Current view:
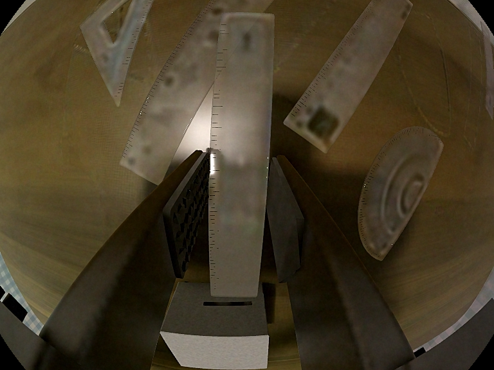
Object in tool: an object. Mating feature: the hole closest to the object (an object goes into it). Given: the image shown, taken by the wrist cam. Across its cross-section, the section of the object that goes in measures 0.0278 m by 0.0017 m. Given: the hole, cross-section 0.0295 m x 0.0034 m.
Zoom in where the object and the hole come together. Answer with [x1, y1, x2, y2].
[130, 120, 370, 360]
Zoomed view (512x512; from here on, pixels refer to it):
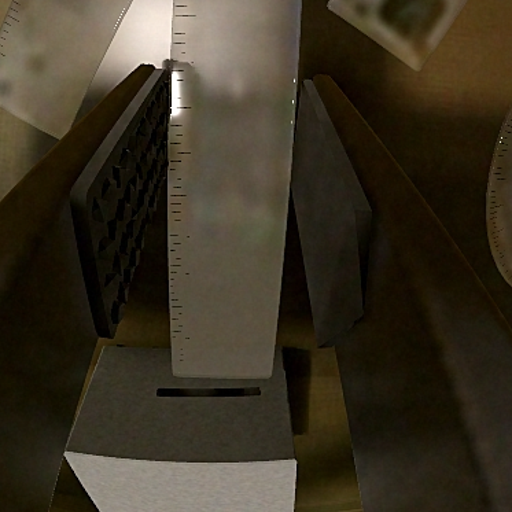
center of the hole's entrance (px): (208, 392)
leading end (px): (221, 378)
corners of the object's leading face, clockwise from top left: (174, 373), (268, 377), (268, 381), (174, 377)
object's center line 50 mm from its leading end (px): (227, 216)
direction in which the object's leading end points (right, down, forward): [-0.05, 0.98, 0.18]
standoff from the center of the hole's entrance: 2.9 mm
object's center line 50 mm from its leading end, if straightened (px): (204, 222)
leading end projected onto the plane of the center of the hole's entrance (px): (222, 384)
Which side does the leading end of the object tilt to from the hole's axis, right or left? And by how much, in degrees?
left, 6°
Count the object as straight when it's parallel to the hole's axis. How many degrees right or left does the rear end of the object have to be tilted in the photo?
6° left.
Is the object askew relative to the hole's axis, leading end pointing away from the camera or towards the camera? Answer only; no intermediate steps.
towards
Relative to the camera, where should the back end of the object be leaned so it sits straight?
Toward the camera
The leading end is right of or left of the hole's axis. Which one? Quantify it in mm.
right, 4.3 mm
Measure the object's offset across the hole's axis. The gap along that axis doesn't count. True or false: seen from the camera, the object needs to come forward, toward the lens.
True
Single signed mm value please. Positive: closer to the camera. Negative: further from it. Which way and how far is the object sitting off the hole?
-2.6
